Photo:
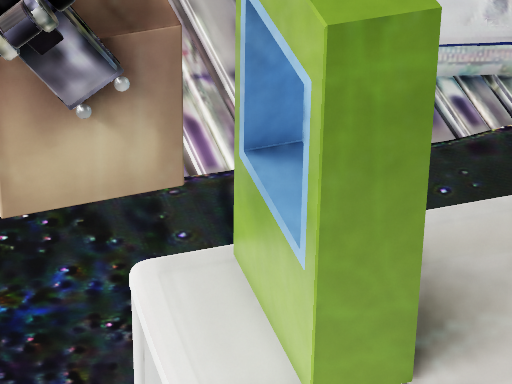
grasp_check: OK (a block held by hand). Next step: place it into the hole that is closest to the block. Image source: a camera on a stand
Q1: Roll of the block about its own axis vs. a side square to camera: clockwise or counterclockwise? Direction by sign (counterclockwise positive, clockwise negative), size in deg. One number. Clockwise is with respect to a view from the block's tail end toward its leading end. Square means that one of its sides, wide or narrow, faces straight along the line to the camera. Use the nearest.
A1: -34
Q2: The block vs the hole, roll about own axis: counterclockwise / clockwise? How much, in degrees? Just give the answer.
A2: clockwise, 1°
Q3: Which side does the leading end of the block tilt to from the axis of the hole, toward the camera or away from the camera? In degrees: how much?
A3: 0°
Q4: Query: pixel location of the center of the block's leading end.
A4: (158, 60)
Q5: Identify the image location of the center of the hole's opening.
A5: (272, 121)
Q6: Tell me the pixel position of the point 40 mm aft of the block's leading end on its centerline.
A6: (35, 80)
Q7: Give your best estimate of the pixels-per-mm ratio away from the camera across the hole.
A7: 0.9
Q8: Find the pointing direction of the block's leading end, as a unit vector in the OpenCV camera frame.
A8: [0.95, -0.18, 0.26]
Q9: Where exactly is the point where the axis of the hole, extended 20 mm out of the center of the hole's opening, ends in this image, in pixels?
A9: (213, 131)
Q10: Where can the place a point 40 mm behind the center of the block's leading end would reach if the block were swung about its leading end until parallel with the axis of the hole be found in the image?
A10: (35, 80)
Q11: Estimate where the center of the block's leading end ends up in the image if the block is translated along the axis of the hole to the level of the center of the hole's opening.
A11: (258, 44)
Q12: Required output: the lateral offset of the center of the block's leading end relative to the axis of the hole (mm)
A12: 25.1 mm
